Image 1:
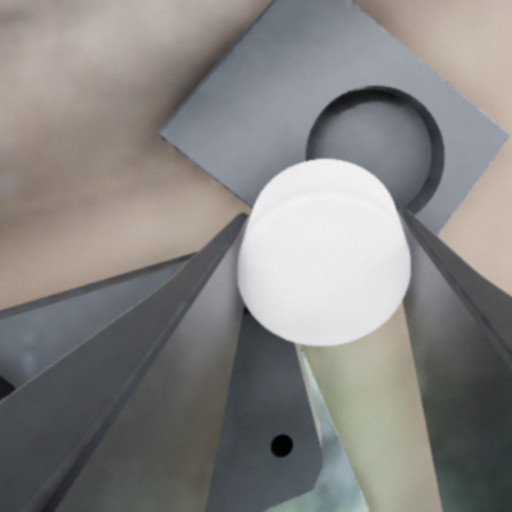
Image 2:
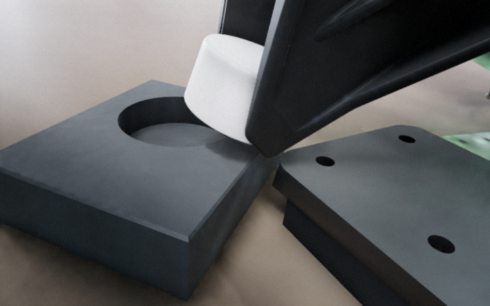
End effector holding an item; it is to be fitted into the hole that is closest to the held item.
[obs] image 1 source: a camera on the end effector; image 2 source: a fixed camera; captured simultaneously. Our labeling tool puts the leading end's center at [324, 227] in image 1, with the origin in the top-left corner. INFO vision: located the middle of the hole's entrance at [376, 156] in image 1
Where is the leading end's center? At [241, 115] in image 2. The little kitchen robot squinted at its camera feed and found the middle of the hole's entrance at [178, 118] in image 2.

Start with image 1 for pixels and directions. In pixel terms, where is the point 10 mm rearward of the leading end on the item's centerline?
[324, 249]

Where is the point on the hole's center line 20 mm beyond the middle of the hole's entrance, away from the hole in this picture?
[392, 162]

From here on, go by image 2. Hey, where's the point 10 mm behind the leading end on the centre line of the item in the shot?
[252, 88]

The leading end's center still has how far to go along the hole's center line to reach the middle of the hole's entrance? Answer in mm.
8 mm

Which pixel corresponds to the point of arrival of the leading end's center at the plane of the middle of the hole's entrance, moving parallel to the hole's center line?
[239, 136]

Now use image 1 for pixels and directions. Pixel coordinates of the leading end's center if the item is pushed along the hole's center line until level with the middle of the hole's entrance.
[322, 220]

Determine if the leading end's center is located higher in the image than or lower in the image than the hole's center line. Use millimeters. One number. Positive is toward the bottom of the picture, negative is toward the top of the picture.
18

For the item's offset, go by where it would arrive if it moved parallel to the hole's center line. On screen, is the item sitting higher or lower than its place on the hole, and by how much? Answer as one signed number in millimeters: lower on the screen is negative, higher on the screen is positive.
-18 mm

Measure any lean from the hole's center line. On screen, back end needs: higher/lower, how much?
Higher, 16°

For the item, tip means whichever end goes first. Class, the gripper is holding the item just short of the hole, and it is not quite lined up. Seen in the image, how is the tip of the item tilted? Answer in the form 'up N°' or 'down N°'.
up 16°

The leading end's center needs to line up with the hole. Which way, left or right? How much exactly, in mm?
16 mm right

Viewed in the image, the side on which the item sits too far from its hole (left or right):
Left
